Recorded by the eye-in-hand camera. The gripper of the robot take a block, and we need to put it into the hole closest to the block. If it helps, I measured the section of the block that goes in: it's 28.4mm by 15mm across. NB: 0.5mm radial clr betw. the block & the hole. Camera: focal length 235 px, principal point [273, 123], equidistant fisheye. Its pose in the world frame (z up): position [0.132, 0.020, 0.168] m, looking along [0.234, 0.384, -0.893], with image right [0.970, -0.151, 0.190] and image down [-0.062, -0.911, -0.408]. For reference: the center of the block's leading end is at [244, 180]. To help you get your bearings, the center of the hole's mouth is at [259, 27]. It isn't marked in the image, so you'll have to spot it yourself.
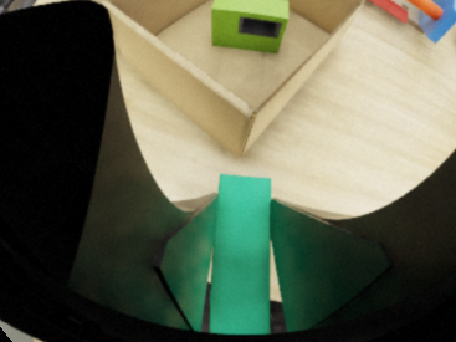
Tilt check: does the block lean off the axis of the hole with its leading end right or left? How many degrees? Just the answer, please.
0°

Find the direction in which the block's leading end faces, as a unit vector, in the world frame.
[0.19, 0.97, -0.18]

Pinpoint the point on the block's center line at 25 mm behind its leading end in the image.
[242, 223]

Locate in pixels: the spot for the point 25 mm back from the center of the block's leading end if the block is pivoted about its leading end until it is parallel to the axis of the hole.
[242, 223]

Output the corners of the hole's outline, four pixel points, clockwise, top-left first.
[242, 18], [278, 23], [274, 36], [241, 32]

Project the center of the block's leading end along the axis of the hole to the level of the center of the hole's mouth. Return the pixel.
[259, 27]

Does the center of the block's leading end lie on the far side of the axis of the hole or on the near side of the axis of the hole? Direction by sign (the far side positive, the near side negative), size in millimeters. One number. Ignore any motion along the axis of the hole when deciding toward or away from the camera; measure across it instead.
-0.2

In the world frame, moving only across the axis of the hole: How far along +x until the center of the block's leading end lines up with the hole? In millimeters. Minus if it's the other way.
0.3

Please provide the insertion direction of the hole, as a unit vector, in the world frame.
[0.19, 0.98, 0.00]

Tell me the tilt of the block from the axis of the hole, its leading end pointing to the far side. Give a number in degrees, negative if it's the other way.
10

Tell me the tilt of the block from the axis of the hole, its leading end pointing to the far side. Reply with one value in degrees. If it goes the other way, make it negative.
10

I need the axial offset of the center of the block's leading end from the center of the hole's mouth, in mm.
124.0
